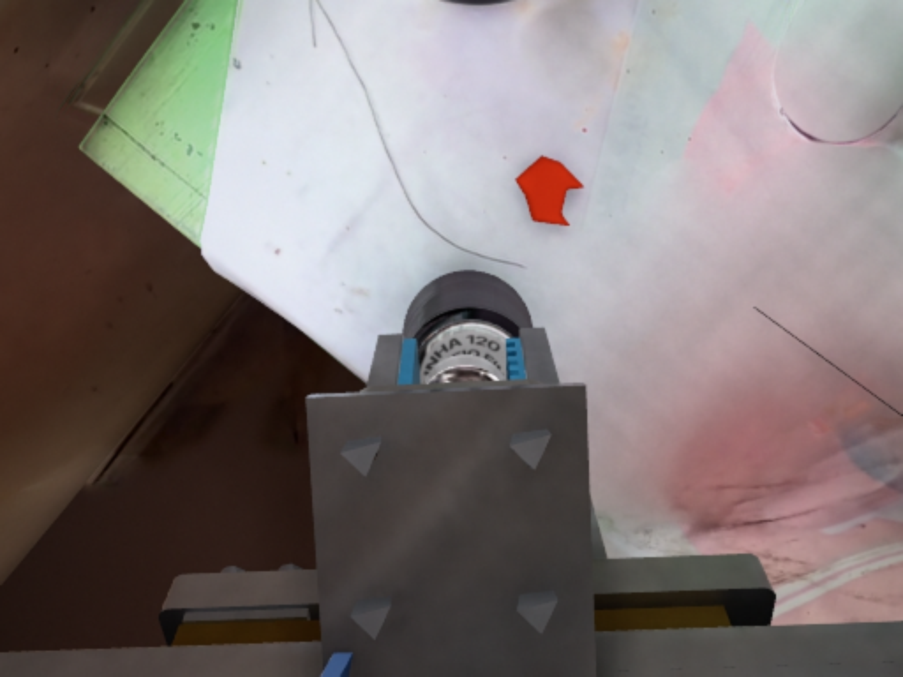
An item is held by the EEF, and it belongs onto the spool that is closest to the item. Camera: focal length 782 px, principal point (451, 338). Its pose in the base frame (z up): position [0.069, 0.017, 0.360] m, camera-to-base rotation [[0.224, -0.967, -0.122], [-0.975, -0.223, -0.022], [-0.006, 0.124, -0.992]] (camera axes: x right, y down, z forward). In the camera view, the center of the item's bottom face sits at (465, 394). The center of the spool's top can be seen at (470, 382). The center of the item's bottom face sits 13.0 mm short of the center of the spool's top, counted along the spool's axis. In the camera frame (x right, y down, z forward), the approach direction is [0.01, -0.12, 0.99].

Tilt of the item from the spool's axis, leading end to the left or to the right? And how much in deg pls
Hard to tell from this view: somewhere between 9.0 degrees left and 20.0 degrees right. I'd look again from closer, or from another side.
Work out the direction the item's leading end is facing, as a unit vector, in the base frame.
[0.20, 0.03, -0.98]
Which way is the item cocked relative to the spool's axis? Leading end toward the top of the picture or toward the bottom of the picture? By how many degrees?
Unclear from this view: somewhere between 15.0 degrees up and 13.0 degrees down. A closer look or another angle would help.
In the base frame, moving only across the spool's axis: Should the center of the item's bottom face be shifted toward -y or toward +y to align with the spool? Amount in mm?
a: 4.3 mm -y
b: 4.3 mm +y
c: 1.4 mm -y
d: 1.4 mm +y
c
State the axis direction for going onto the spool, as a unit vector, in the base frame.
[0.00, 0.00, -1.00]
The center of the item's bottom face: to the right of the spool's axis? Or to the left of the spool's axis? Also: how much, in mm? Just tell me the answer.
1.5 mm left
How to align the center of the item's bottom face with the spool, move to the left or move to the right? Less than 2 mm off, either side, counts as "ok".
ok
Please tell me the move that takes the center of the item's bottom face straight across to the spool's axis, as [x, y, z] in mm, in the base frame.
[0.8, -1.4, 0.0]
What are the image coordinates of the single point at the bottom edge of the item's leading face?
(465, 434)
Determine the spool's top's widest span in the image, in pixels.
124
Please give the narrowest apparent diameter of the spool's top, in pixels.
120
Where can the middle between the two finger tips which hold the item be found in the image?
(463, 374)
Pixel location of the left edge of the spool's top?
(408, 382)
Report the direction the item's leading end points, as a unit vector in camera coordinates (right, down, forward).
[0.02, -0.32, 0.95]
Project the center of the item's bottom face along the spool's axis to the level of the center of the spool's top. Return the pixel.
(464, 384)
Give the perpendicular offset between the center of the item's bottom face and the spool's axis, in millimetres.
1.6
